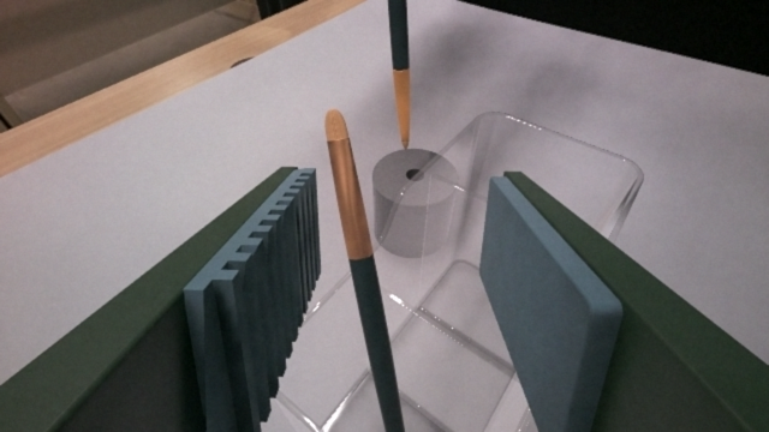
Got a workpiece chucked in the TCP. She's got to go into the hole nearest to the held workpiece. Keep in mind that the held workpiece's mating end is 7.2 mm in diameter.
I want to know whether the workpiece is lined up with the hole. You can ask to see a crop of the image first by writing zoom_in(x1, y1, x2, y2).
zoom_in(350, 100, 480, 230)
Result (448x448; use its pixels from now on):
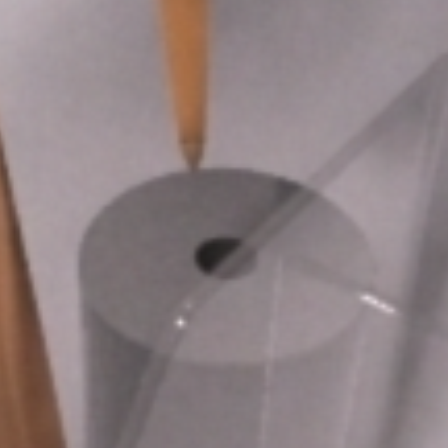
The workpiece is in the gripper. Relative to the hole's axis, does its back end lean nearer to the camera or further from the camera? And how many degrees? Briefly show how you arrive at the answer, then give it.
If it were straight, the workpiece would be seen about 52° from end-on
It's seen about 58° from end-on
Its back end leans 58 - 52 = 6° further from the camera, so its bottom points nearer to the camera
Answer: Further, 6°
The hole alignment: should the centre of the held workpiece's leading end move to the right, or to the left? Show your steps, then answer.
Bottom at (194, 174), hole at (226, 258)
Gap along the axis ≈ 17.6 mm
Pushed straight in, it lands at (189, 263)
Its miss has a component of 36.6 px to the left
Scale that way ≈ 6.39 px/mm
Offset = 36.6 / 6.39 = 5.7 mm
Answer: Right
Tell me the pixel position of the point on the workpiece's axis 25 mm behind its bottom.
(184, 16)
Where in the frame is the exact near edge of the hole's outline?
(225, 279)
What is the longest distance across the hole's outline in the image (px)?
64 px
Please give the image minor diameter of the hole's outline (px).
42 px
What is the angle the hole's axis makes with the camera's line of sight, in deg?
48°
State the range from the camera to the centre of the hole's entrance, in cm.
21.7 cm
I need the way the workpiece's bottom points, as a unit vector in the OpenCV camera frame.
[0.09, 0.75, 0.65]
